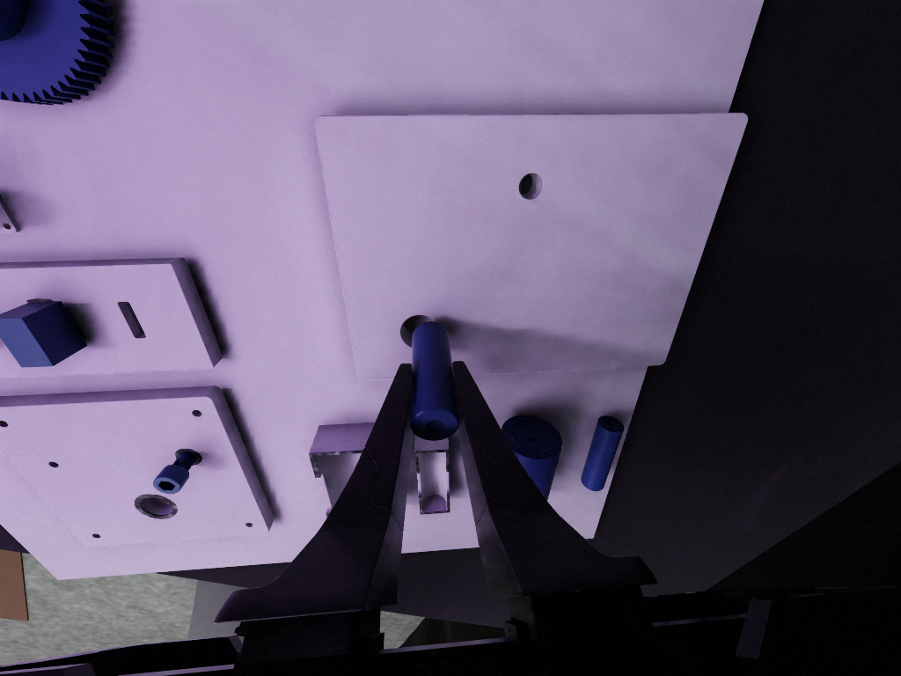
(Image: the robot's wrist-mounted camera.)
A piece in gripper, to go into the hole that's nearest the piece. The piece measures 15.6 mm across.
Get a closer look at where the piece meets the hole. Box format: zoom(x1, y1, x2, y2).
zoom(340, 280, 520, 460)
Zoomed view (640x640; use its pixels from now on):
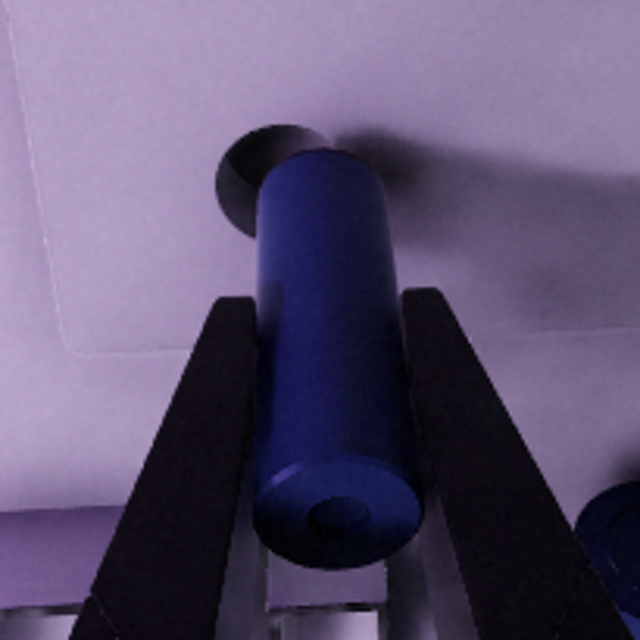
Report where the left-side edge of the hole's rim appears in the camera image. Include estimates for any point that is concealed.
[215, 187]
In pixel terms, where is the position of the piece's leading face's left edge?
[257, 200]
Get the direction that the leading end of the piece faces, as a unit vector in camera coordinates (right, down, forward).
[-0.08, -0.59, 0.80]
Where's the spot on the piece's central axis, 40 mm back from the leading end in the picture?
[335, 443]
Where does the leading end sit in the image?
[322, 199]
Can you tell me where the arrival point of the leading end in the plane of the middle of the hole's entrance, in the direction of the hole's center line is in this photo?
[321, 181]
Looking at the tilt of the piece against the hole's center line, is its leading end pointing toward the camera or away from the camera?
toward
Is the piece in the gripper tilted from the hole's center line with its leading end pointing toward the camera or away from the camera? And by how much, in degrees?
toward, 7.2 degrees
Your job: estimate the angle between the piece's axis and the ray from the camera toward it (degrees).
35.8 degrees
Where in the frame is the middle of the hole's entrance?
[284, 186]
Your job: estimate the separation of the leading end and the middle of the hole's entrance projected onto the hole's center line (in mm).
4.5 mm
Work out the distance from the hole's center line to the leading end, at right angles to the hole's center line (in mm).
4.7 mm
